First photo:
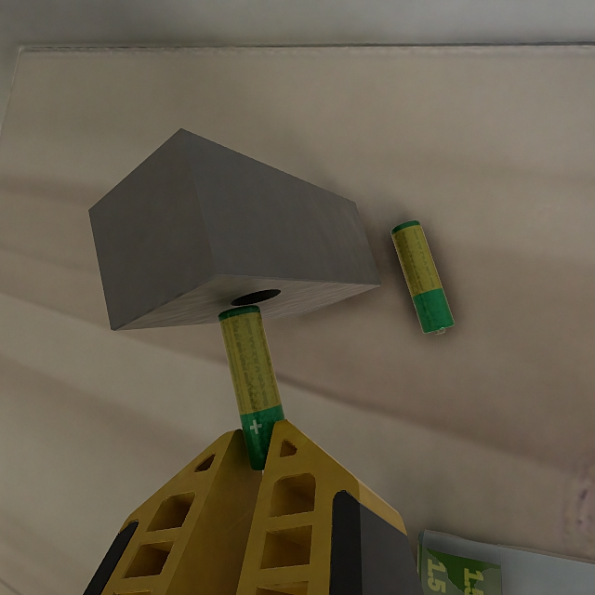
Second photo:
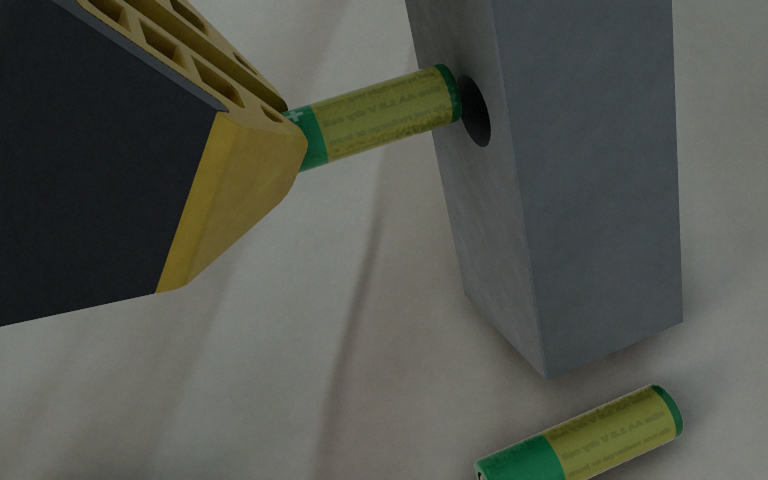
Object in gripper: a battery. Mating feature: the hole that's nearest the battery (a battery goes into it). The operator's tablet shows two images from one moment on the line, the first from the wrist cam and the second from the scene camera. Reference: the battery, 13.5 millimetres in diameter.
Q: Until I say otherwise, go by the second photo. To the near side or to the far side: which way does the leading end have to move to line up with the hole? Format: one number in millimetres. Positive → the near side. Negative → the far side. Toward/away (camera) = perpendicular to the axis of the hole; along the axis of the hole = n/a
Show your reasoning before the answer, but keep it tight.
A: The second photo: leading end at [452, 91], hole at [472, 111]
The first photo: leading end at [238, 308], hole at [256, 297]
Let g be the gap along the axis, d the offset away from the second photo's camera, and s the offset downward in the second photo
s ≈ -5.7 mm
In the second photo it looks 3.0 mm out along the axis: 0.93 g + 0.36 d + 0.01 s = 3.0
In the first photo it looks -6.5 mm across the axis (right is positive): -0.52 d + 0.85 s = -6.5
Solving: g = 2.1 mm, d = 3.2 mm
So: 3.2
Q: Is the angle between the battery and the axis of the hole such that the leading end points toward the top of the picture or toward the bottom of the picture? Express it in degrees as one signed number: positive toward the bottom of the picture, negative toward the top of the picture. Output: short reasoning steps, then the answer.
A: Leading end at [452, 91]
30 mm back along its center line: [327, 131]
If it were straight, that would be at [329, 132]
The difference has a component of 1.6 px toward the top of the picture
At about 4.61 px/mm, that's 1.6 / 4.61 = 0.3 mm
Its rear end leans asin(0.3 / 30) = 1° that way, so its leading end points toward the bottom of the picture
So: 1
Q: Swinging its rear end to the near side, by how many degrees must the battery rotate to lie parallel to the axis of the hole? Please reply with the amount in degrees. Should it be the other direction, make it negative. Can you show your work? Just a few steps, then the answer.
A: If it were straight, the battery would be seen about 70° from end-on
It's seen about 72° from end-on
Its rear end leans 72 - 70 = 2° to the far side, so its leading end points to the near side
So: 2
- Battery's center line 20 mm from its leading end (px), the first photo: [251, 369]
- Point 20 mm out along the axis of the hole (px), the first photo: [271, 357]
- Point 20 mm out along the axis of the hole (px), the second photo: [391, 139]
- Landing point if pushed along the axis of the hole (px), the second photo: [460, 88]
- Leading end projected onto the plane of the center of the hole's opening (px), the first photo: [236, 302]
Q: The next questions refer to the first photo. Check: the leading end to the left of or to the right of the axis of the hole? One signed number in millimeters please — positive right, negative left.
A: -6.5
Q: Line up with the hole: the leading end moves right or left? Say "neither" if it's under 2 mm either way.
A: Right
